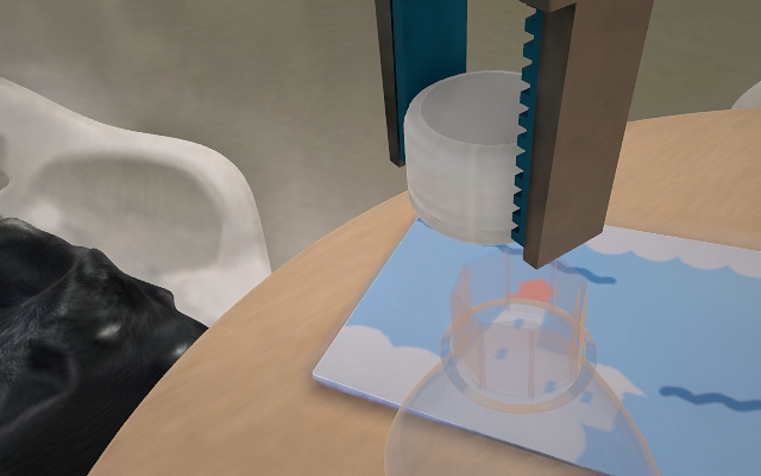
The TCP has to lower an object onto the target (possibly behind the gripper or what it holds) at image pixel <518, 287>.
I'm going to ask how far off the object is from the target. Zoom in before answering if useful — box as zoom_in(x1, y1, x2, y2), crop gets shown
zoom_in(270, 10, 690, 430)
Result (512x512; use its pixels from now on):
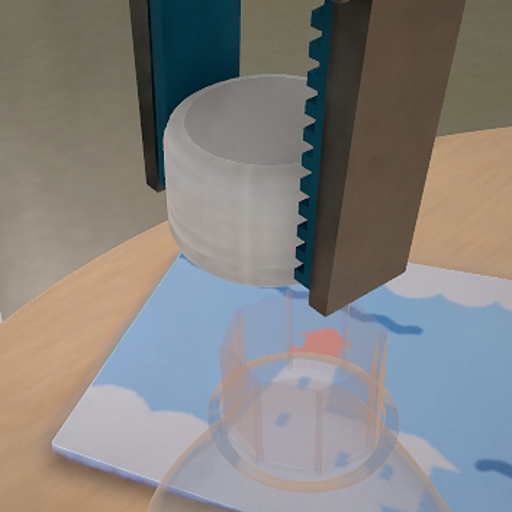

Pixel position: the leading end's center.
(266, 230)

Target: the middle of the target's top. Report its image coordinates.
(303, 338)

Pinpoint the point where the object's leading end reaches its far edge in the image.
(267, 177)

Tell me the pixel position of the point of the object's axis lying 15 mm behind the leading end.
(268, 155)

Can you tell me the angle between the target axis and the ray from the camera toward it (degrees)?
50

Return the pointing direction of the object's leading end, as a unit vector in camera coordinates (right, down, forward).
[0.08, 0.76, 0.65]

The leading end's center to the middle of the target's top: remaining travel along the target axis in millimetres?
12.6 mm

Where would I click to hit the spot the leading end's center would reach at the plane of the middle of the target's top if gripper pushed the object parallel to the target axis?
(268, 290)

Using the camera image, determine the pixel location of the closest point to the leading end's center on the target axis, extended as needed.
(303, 276)

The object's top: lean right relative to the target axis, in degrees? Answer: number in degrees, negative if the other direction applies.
+2

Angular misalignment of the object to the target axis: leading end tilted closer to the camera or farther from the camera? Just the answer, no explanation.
Farther

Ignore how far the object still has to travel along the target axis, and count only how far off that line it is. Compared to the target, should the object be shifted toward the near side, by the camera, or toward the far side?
Toward the near side, 13.4 mm.

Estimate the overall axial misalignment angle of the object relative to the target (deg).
6
